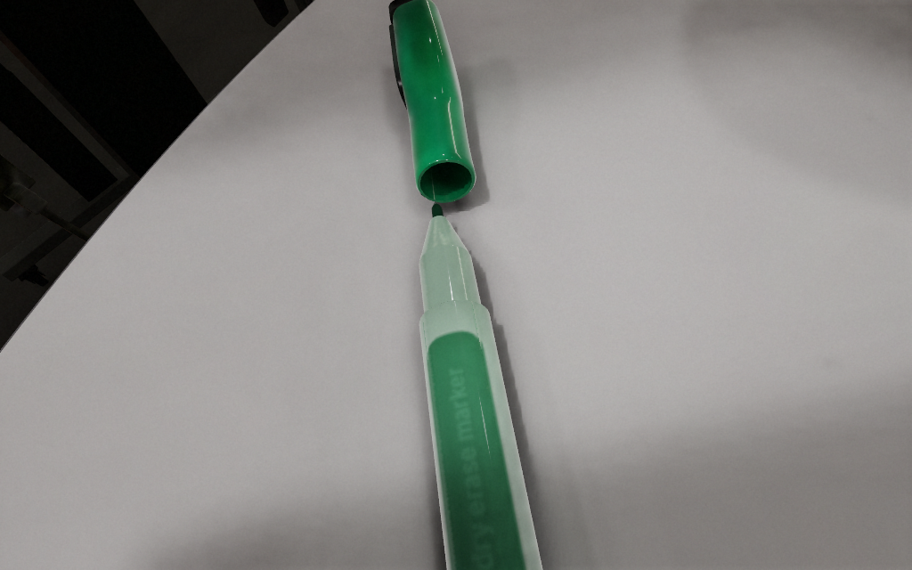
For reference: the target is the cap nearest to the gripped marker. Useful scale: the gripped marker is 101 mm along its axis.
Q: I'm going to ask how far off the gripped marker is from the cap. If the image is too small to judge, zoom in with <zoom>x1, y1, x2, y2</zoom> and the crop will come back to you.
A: <zoom>370, 120, 590, 340</zoom>
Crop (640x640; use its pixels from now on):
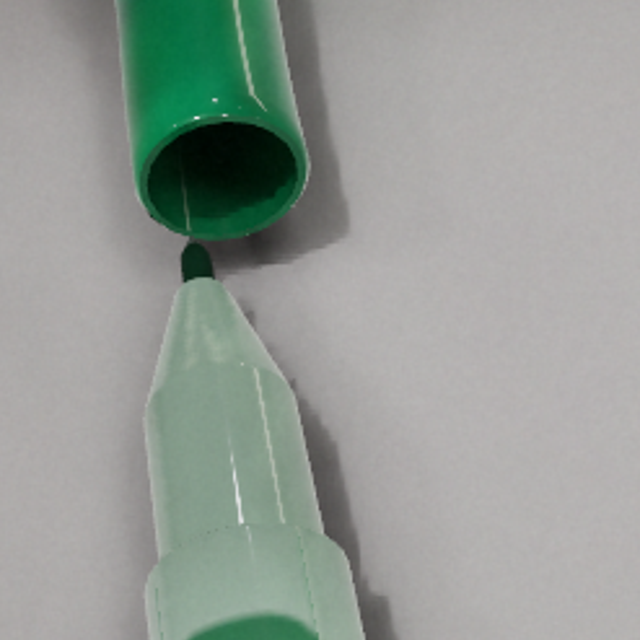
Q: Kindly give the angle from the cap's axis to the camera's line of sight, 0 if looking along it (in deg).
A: 44
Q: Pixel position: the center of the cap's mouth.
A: (222, 180)
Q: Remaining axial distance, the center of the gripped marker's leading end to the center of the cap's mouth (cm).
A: 0.25 cm
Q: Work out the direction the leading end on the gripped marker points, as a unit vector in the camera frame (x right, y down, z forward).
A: [-0.13, -0.79, 0.60]
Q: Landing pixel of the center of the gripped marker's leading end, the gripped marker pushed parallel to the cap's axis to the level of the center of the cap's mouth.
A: (186, 204)
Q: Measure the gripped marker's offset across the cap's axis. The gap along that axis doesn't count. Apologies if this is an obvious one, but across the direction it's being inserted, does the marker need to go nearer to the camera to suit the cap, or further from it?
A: nearer
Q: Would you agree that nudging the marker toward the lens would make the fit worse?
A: No
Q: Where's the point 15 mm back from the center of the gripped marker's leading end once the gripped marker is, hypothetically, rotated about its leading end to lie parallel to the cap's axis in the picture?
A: (222, 433)
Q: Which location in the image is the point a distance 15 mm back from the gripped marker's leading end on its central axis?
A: (222, 429)
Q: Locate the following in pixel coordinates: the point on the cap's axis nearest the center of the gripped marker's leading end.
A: (227, 209)
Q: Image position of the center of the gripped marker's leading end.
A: (191, 234)
